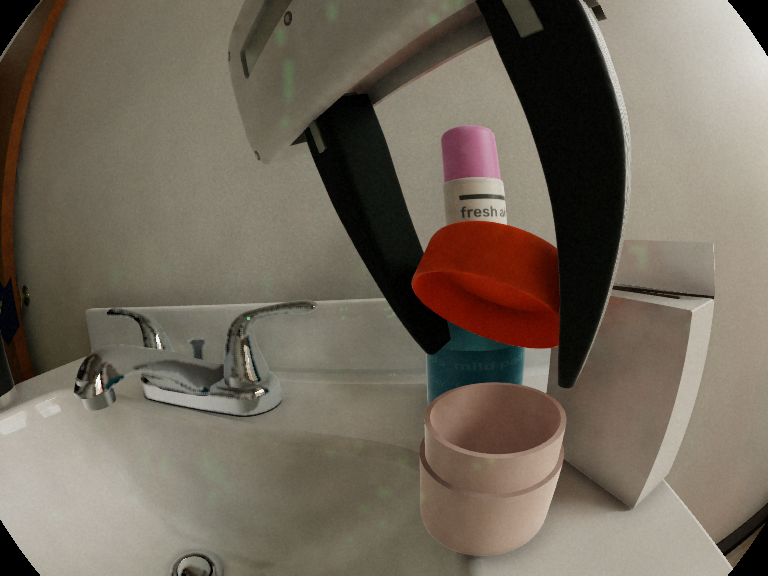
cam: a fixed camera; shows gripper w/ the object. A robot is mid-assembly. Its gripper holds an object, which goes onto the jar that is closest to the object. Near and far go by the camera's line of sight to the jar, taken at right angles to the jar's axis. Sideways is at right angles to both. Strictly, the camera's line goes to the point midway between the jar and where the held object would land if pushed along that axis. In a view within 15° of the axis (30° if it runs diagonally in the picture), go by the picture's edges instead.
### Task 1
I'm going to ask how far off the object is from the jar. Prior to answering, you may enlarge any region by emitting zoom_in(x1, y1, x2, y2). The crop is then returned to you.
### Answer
zoom_in(240, 210, 570, 540)
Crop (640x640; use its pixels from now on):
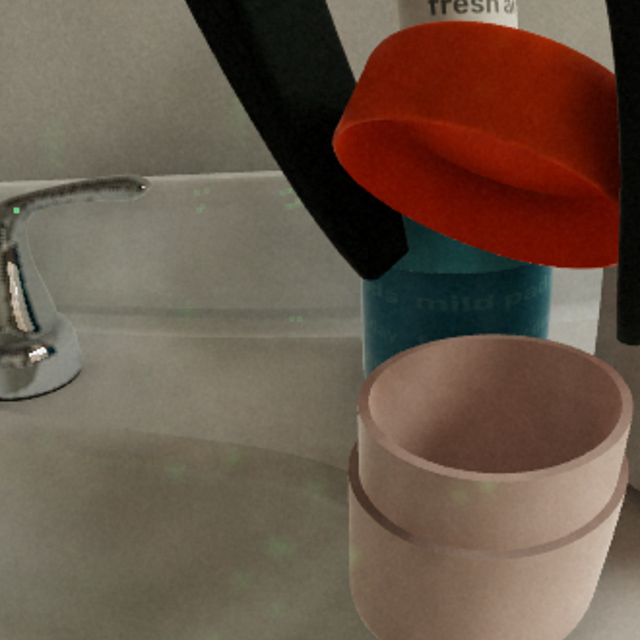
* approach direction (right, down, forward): [0.07, 0.99, 0.14]
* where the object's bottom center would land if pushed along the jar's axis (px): (475, 386)
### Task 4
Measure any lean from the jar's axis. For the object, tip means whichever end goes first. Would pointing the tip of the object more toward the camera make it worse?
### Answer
Yes
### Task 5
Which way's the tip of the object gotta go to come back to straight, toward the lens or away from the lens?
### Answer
Away
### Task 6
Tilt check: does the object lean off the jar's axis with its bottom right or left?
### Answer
left
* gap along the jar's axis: 34.6 mm
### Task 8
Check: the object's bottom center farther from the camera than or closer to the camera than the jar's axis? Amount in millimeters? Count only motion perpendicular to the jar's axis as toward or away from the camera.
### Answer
farther, 2.4 mm
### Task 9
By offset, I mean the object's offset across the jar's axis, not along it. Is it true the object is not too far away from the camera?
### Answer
No
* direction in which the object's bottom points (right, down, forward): [-0.43, 0.86, -0.27]
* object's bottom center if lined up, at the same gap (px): (505, 208)
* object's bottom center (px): (481, 205)
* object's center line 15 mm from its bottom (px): (507, 128)
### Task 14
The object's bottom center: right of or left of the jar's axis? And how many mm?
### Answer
left, 4.0 mm
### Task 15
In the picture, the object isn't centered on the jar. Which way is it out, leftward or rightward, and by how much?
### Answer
Leftward, 4.0 mm
